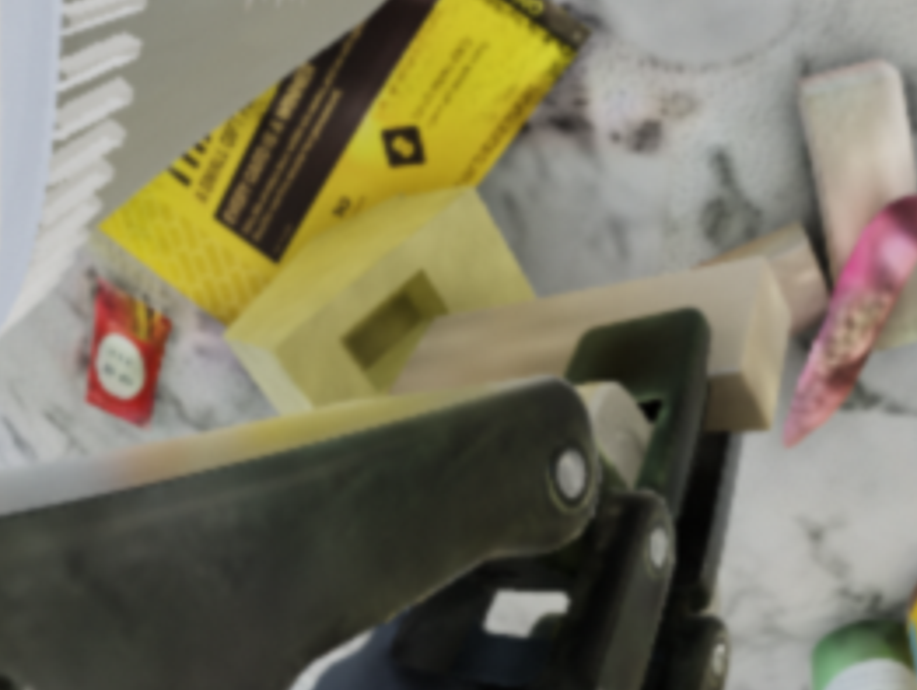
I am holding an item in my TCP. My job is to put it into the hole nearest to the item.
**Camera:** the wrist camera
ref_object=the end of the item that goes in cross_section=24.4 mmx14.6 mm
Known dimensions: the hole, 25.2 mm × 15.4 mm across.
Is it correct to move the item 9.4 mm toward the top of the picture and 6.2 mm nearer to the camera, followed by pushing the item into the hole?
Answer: Not yet. Swing the item's tail end 12° toward the bottom of the picture and 10° nearer to the camera, pivoting on its leading end. Roll it 8° clockwise, as seen from its tail end. Then make that move, and slide it straight in.
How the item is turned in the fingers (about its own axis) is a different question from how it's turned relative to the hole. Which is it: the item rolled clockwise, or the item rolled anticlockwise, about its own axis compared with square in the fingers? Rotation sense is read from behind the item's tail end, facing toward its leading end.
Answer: Anticlockwise
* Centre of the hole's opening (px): (400, 330)
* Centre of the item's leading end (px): (428, 379)
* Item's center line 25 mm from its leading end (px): (518, 370)
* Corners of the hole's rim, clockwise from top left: (338, 338), (422, 267), (456, 322), (377, 394)
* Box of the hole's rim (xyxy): [338, 267, 456, 394]
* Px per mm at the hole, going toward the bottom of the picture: 4.6
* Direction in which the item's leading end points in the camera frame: [-0.71, 0.18, 0.68]
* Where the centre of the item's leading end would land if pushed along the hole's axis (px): (416, 376)
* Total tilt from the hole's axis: 16°
